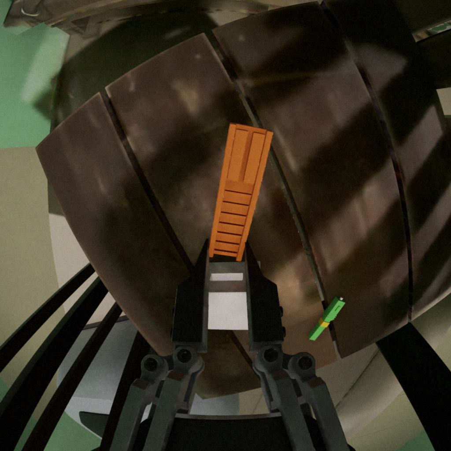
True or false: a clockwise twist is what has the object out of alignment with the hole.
False
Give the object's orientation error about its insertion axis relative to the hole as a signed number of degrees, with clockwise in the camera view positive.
-4°
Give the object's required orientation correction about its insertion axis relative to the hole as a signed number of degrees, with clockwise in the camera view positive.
4°
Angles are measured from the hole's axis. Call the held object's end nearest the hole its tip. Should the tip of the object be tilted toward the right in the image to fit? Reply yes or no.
yes
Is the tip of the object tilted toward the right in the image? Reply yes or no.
no
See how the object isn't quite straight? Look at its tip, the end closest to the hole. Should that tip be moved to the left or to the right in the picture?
Right
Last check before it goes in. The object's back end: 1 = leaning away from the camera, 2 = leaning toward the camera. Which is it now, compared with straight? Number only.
2
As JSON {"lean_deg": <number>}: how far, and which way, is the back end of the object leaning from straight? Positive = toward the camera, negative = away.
{"lean_deg": 5}
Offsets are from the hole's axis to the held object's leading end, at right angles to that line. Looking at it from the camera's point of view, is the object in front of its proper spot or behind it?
behind
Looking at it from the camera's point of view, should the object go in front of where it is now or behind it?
front
